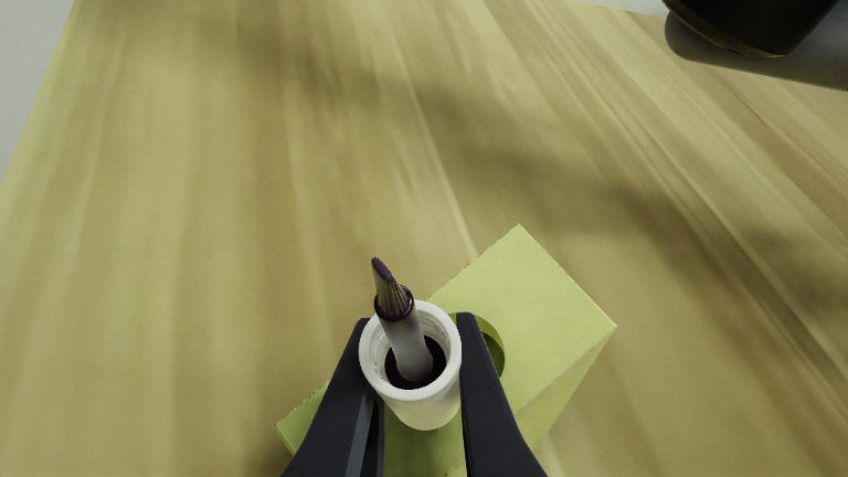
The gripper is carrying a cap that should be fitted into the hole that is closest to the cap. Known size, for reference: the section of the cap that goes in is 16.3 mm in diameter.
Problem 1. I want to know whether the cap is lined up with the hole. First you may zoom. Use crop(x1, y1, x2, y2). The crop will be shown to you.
crop(270, 227, 520, 477)
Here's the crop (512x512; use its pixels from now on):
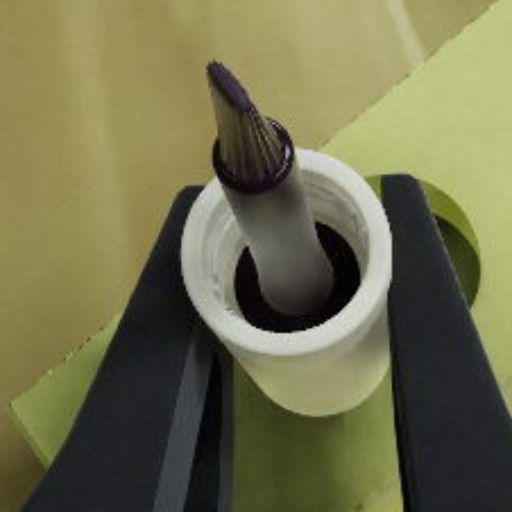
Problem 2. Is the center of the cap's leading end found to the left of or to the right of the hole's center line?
Left
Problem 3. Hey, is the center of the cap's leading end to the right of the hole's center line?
No
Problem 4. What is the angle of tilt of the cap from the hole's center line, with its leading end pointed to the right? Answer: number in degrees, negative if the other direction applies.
-4
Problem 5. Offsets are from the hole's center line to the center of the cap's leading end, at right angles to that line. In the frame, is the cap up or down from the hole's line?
It's down from the line in the frame.
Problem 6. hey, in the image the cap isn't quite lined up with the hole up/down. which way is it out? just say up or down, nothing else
down
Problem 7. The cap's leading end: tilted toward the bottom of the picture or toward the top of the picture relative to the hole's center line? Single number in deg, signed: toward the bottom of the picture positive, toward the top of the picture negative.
4
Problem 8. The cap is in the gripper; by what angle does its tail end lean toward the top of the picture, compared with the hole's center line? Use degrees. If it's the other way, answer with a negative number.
4
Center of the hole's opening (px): x=388, y=264
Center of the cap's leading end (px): x=319, y=340
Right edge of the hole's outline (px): x=481, y=262
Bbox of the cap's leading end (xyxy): [245, 268, 392, 416]
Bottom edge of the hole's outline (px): x=389, y=359
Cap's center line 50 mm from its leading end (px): x=274, y=217
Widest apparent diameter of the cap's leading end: 150 px
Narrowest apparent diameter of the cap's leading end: 146 px
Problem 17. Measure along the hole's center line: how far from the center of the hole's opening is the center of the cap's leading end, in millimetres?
Hard to tell from nearly end-on: roughly 0 to 13 mm. A look from the side would help.
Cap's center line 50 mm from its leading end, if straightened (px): x=226, y=270
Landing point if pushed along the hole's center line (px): x=322, y=343
